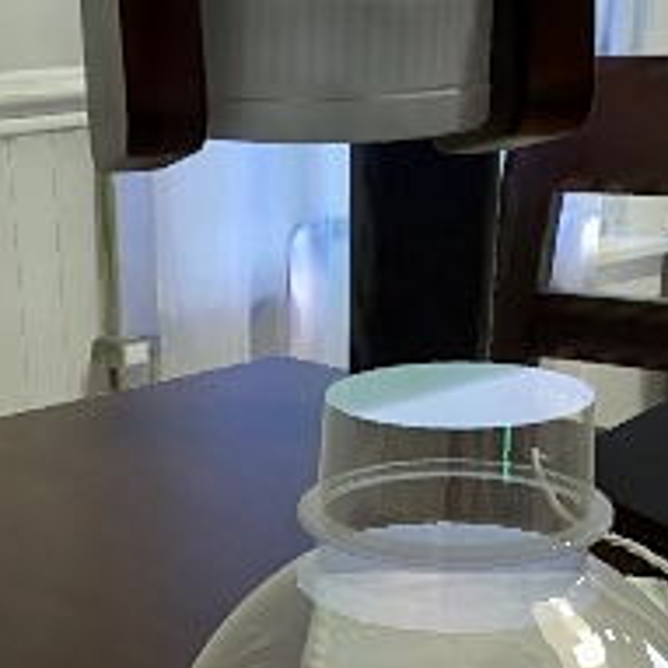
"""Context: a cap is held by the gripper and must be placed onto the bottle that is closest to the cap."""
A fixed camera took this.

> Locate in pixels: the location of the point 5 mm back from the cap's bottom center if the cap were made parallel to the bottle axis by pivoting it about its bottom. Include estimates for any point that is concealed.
(323, 61)

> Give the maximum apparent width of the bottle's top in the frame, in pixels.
272 px

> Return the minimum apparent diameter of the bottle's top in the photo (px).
67 px

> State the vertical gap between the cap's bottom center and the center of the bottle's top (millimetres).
23.8 mm

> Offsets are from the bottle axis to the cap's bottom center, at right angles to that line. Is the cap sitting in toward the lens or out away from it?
out

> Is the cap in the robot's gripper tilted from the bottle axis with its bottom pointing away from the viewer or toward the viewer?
Away

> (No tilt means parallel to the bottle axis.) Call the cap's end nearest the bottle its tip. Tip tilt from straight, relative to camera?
2° away from the camera.

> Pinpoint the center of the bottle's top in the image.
(457, 392)

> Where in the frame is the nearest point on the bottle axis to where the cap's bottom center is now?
(470, 119)

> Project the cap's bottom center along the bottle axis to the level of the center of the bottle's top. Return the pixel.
(321, 386)

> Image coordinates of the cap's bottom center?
(322, 122)

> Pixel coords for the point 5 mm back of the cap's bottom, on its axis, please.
(324, 61)

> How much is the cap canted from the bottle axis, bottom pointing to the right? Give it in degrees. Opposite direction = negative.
-1
